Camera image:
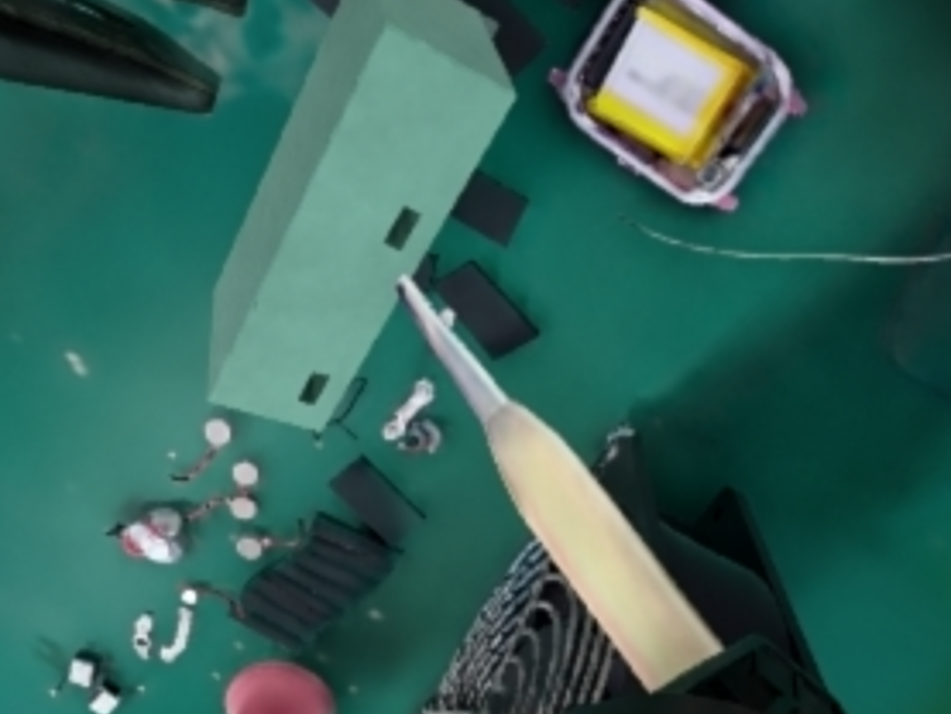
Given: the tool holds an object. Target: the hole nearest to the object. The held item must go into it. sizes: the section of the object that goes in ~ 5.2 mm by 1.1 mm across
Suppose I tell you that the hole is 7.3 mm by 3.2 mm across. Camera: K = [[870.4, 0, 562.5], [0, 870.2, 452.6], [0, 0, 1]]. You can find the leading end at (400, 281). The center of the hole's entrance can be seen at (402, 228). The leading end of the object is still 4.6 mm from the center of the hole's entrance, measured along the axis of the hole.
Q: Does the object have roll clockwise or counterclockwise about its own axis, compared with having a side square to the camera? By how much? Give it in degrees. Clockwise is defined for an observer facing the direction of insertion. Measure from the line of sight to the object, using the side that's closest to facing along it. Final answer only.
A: counterclockwise, 28 deg
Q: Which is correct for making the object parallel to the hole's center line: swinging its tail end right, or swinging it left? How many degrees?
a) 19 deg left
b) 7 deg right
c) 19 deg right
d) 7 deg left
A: a
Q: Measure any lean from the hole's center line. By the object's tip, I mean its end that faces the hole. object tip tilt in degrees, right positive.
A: -19
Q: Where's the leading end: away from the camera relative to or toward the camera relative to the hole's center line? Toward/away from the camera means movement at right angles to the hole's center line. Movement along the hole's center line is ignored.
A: away
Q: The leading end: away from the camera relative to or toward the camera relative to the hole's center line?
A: away
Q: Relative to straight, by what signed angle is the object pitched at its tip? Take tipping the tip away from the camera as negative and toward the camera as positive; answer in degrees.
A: +12°
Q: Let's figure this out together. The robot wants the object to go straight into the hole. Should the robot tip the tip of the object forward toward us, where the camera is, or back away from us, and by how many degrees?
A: Back away from us, 12 degrees.
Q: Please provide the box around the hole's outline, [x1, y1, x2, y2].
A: [382, 205, 421, 251]
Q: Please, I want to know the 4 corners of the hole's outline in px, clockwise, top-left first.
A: (403, 205), (421, 214), (401, 251), (382, 243)
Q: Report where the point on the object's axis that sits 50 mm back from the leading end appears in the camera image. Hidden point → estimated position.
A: (574, 518)
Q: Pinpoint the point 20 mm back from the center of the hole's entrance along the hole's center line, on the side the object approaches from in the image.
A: (417, 303)
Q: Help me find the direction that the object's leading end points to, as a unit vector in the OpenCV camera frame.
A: [-0.54, -0.71, 0.44]
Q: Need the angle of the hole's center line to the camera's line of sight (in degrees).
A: 31 deg
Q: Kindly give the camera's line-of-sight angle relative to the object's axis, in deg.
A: 49 deg
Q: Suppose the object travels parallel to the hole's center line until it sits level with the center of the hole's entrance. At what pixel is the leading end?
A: (397, 265)
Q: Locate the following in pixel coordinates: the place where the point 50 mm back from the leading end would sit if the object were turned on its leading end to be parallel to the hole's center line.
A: (444, 519)
